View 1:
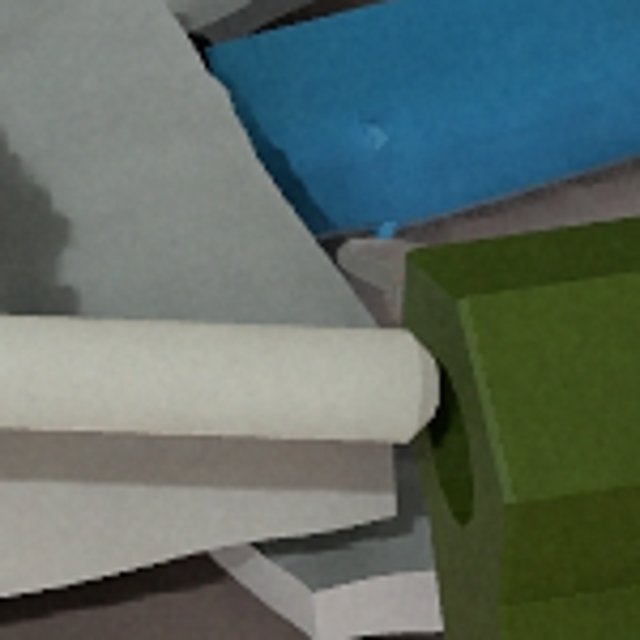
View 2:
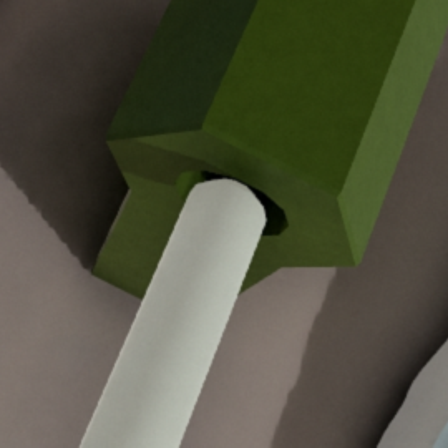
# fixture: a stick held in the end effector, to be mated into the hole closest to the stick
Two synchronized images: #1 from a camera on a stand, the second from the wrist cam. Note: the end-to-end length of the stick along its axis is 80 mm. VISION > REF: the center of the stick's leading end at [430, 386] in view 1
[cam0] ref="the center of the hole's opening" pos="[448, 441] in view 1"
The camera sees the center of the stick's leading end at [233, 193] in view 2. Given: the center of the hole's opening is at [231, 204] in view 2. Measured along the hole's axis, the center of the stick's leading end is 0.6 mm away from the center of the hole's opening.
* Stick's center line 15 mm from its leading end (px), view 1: [198, 378]
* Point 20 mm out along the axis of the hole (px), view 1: [139, 487]
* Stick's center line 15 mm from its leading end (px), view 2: [174, 336]
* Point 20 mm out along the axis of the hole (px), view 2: [144, 408]
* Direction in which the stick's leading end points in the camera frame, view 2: [0.37, -0.72, 0.59]
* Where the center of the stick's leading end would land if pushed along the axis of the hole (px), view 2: [235, 188]
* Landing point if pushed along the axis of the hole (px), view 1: [439, 385]
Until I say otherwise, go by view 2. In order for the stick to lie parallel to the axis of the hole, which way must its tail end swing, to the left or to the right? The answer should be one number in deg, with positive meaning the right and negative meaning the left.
-1
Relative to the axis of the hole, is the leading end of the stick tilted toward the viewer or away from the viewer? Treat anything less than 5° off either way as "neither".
Away
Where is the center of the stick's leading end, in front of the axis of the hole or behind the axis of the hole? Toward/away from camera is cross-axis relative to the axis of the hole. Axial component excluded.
In front
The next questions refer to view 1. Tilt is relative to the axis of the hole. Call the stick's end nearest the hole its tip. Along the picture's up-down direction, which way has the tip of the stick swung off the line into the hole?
Downward
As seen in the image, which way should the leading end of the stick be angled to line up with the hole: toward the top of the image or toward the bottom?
top
